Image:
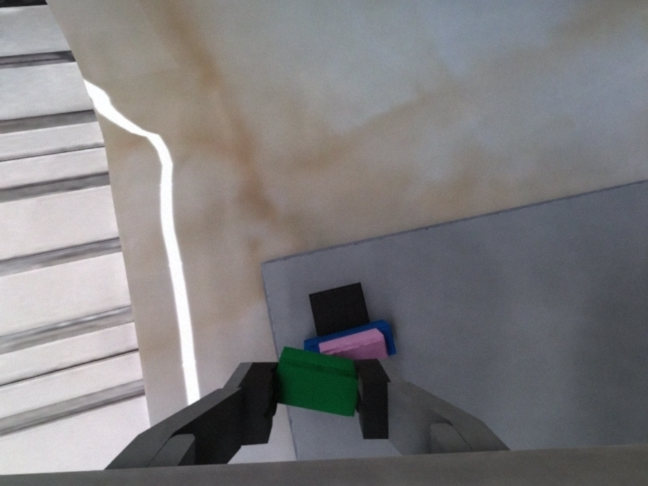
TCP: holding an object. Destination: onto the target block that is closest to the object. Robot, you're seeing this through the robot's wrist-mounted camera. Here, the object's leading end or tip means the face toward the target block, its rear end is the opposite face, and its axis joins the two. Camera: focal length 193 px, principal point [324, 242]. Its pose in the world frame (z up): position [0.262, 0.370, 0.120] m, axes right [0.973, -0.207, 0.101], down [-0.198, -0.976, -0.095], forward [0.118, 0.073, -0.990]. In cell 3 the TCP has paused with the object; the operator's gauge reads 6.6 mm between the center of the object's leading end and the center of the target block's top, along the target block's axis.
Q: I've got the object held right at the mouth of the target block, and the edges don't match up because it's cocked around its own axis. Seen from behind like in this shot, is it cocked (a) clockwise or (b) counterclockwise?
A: a
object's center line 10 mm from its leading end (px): [316, 387]
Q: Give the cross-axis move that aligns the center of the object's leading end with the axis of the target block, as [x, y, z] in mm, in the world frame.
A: [19.2, -4.1, 0.0]
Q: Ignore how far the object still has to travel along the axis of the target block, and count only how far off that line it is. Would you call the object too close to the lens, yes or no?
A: Yes
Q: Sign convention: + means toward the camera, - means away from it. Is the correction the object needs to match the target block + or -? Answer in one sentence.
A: The correction is -.
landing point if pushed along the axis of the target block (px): [315, 364]
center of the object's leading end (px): [316, 372]
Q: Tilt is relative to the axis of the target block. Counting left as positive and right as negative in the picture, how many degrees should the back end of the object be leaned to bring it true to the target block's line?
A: -4°
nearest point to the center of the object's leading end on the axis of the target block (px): [361, 369]
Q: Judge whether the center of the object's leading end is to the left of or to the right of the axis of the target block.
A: left
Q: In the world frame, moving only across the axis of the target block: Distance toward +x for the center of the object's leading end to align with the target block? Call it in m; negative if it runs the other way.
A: 0.019
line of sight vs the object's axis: 29 deg
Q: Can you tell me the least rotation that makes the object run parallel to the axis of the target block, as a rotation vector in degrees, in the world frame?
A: [0, 4, 0]
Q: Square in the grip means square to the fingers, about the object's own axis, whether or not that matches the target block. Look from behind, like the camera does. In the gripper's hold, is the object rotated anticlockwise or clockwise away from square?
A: It's rotated clockwise by 12 degrees.
